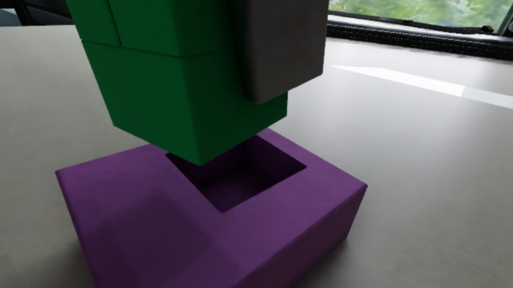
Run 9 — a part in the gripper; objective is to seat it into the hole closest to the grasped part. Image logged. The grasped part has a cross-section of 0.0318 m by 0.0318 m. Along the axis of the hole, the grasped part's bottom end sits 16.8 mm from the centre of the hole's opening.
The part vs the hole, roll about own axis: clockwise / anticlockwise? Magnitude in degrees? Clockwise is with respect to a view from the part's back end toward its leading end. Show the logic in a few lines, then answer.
Across its leading end, its midline runs from [150, 143] to [244, 104]
Matched to the hole, that would run from [142, 138] to [252, 107]
So it's rolled about 13° anticlockwise
Answer: anticlockwise, 13 degrees

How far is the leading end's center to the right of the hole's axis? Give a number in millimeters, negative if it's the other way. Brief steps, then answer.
Leading end at [205, 120], hole at [236, 160]
Gap along the axis ≈ 16.8 mm
Pushed straight in, it lands at [210, 171]
Its miss has a component of 27.0 px to the left
Scale that way ≈ 3.22 px/mm
Offset = 27.0 / 3.22 = 8.4 mm
Answer: -8.4

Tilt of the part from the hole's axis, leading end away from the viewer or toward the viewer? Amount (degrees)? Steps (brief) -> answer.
If it were straight, the part would be seen about 65° from end-on
It's seen about 68° from end-on
Its back end leans 68 - 65 = 3° away from the viewer, so its leading end points toward the viewer
Answer: toward, 3 degrees

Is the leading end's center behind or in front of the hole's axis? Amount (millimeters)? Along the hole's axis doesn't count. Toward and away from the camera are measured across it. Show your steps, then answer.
Leading end at [205, 120], hole at [236, 160]
Gap along the axis ≈ 16.8 mm
Pushed straight in, it lands at [210, 171]
Its miss has a component of 9.3 px toward the viewer
Scale that way ≈ 1.83 px/mm
Offset = 9.3 / 1.83 = 5.1 mm
Answer: in front, 5.1 mm

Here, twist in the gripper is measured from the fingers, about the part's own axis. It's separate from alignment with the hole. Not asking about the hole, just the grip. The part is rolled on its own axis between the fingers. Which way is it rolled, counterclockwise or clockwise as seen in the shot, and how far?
Counterclockwise, 14°

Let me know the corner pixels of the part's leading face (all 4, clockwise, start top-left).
[112, 126], [208, 94], [287, 115], [200, 167]

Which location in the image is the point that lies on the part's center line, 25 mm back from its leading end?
[188, 7]

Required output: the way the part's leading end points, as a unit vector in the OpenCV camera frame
[-0.02, 0.83, 0.56]

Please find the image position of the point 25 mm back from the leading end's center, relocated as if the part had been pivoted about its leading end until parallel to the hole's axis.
[194, 7]

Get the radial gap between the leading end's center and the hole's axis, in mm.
9.8 mm
